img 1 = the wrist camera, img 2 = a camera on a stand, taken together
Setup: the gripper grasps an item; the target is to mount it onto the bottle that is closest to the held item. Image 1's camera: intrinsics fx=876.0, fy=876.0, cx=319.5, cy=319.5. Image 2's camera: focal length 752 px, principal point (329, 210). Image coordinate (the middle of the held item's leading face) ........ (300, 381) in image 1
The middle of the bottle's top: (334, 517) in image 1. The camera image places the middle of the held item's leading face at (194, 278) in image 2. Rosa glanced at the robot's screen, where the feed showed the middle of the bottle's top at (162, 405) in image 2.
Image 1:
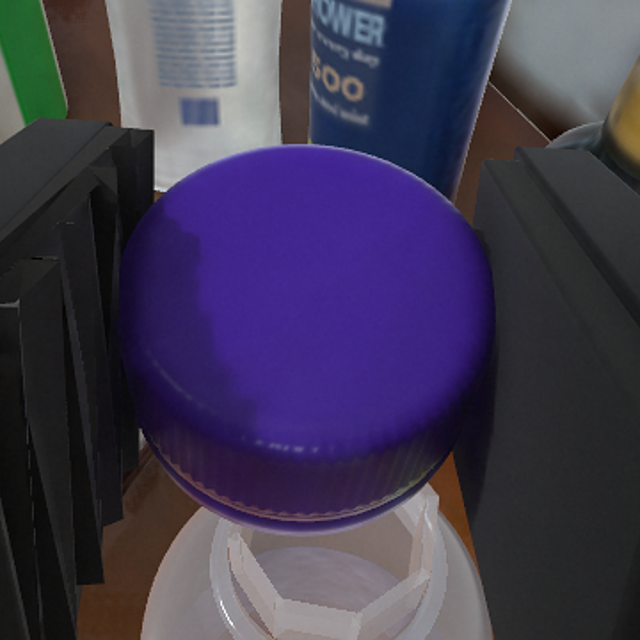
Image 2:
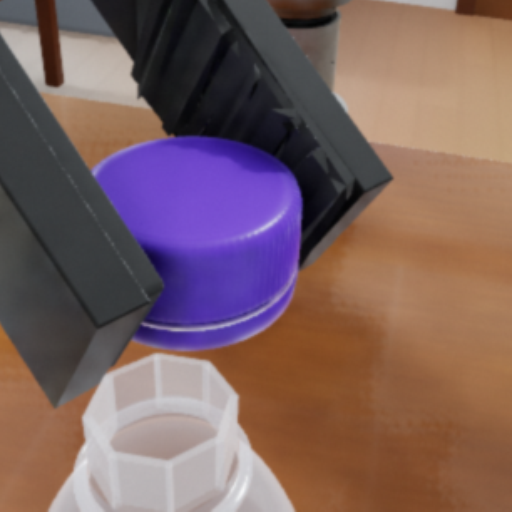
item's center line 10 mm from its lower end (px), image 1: (305, 321)
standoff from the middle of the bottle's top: 26 mm
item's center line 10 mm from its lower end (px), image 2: (192, 223)
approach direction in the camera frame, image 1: [-0.04, 0.55, 0.83]
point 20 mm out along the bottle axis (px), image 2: (157, 313)
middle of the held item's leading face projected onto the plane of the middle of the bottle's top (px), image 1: (295, 491)
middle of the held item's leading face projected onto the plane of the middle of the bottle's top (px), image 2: (196, 401)
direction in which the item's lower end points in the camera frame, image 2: [-0.08, 0.83, 0.56]
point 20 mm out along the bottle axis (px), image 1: (346, 440)
